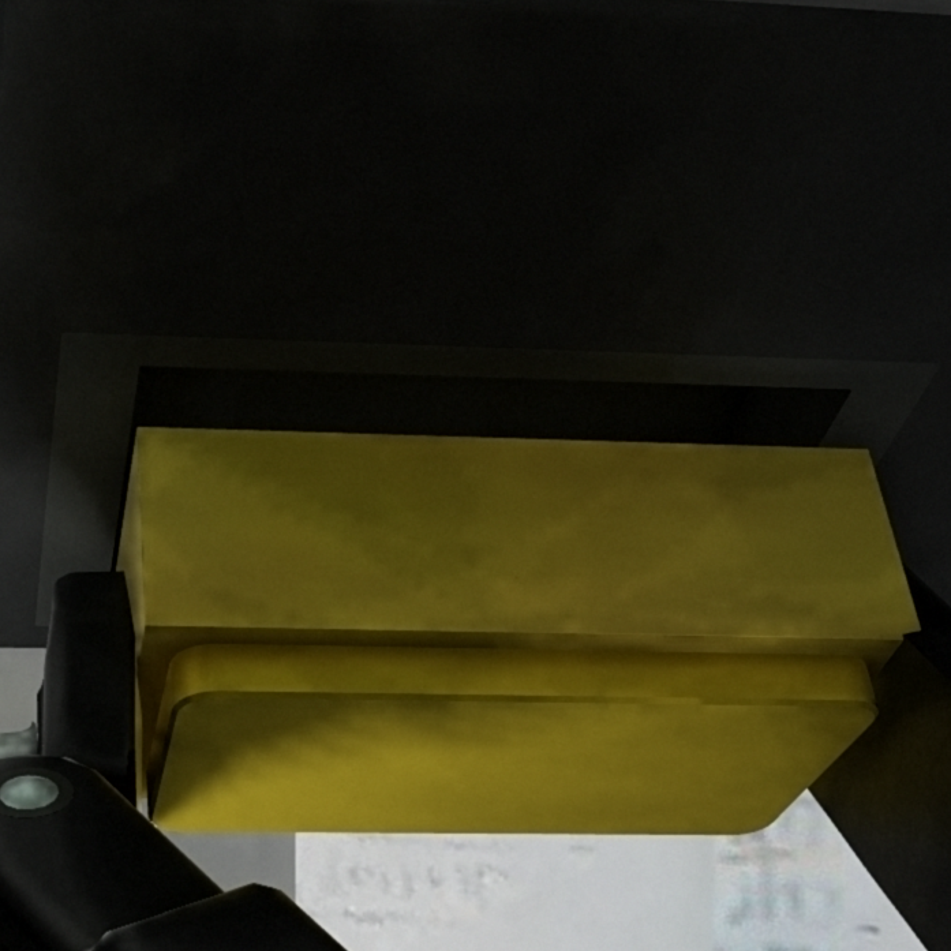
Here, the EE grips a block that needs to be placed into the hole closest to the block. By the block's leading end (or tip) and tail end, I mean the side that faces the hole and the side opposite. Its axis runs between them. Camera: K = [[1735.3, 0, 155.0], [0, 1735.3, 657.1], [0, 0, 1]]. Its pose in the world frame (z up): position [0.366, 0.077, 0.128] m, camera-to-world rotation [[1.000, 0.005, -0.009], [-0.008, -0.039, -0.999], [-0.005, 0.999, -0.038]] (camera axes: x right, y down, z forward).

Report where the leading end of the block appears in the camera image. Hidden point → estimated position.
[464, 540]

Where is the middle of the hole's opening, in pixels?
[458, 503]

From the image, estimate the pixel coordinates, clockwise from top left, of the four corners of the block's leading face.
[137, 426], [869, 448], [728, 633], [108, 621]

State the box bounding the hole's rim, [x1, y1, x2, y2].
[105, 365, 852, 614]

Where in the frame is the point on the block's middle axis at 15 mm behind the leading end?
[485, 682]

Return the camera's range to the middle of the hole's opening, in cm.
17.0 cm

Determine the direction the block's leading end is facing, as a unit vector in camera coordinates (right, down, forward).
[-0.04, -0.87, 0.49]

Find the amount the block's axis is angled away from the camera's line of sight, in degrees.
57.8°

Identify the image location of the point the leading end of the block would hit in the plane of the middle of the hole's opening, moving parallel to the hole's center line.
[452, 488]

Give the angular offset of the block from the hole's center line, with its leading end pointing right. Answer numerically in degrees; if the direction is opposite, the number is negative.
3.7

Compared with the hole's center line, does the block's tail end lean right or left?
left

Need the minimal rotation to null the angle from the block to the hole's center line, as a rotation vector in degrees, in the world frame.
[-7, 2, -1]

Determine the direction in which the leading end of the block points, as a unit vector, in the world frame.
[-0.05, -0.46, -0.89]

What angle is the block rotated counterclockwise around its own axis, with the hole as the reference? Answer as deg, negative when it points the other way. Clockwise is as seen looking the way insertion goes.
1.1

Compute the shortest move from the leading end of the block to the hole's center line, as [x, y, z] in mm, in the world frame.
[1.0, -1.9, 1.2]

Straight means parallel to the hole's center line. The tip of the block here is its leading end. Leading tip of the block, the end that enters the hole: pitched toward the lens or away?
Toward the lens

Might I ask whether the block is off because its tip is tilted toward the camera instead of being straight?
Yes

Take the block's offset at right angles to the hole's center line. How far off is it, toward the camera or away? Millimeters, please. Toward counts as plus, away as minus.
+2.4 mm

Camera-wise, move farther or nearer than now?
Farther

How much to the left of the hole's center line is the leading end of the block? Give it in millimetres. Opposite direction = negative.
0.3

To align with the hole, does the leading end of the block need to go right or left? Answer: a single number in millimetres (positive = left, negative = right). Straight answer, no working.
-0.3
